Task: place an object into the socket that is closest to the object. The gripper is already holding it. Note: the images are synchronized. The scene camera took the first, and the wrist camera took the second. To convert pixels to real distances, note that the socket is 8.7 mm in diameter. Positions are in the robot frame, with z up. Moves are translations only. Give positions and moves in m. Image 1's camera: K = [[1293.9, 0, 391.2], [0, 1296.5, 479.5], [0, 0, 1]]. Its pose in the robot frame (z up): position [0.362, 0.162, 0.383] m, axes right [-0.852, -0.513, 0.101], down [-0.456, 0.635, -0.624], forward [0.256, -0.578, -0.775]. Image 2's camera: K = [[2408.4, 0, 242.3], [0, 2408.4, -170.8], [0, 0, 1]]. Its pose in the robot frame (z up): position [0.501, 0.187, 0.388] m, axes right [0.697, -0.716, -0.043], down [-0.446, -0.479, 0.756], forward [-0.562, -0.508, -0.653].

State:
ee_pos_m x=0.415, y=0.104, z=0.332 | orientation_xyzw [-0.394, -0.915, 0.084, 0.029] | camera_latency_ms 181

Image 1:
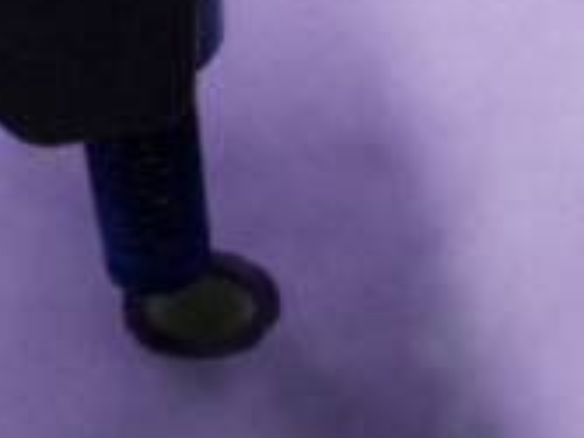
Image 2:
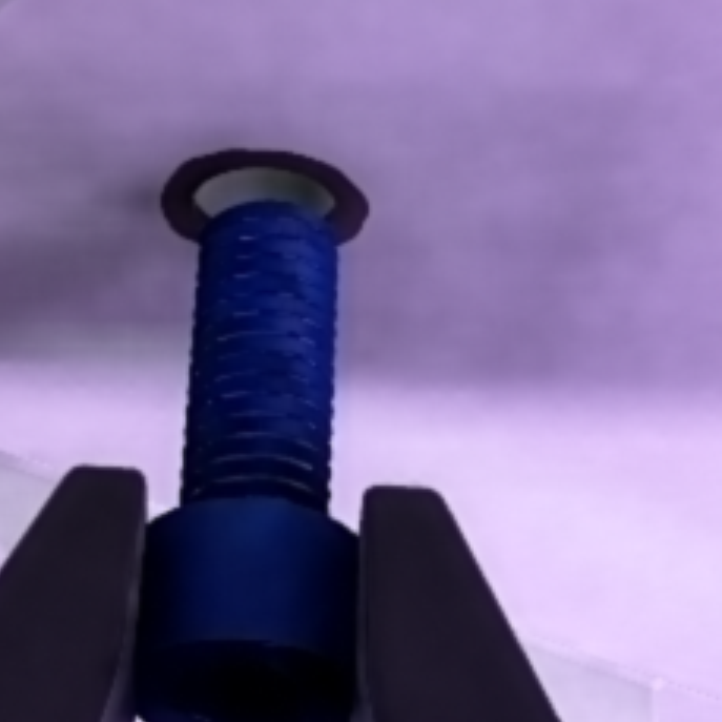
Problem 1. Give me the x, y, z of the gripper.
x=0.415, y=0.104, z=0.332

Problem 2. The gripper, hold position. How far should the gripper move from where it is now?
x=0.000, y=0.000, z=0.000

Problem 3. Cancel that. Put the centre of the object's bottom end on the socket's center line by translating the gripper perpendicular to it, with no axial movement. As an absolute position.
x=0.412, y=0.102, z=0.332
